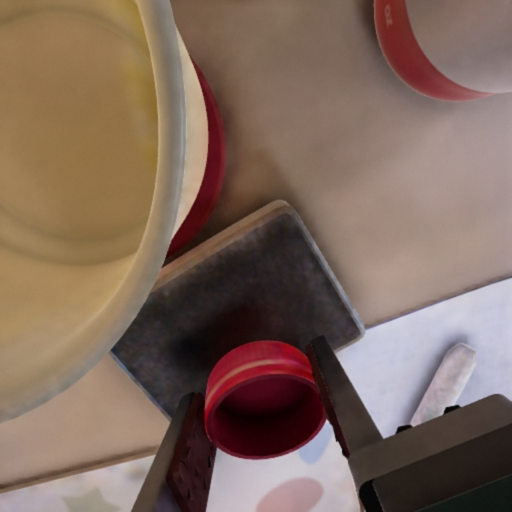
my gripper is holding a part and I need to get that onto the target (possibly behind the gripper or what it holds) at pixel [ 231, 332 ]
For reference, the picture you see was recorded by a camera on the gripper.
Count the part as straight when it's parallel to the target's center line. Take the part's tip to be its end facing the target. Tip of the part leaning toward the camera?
Yes
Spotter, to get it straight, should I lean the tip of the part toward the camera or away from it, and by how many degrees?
Away from the camera, 10°
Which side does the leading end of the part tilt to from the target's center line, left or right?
Left
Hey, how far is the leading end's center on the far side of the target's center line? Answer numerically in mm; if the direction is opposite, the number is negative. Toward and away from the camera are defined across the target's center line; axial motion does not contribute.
16.0
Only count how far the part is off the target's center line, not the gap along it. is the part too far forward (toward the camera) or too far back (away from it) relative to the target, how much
too far back, 16.0 mm
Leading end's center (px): [260, 379]
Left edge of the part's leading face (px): [208, 387]
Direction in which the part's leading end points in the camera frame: [-0.14, -0.44, 0.89]
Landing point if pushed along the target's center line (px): [258, 366]
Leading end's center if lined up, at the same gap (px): [232, 344]
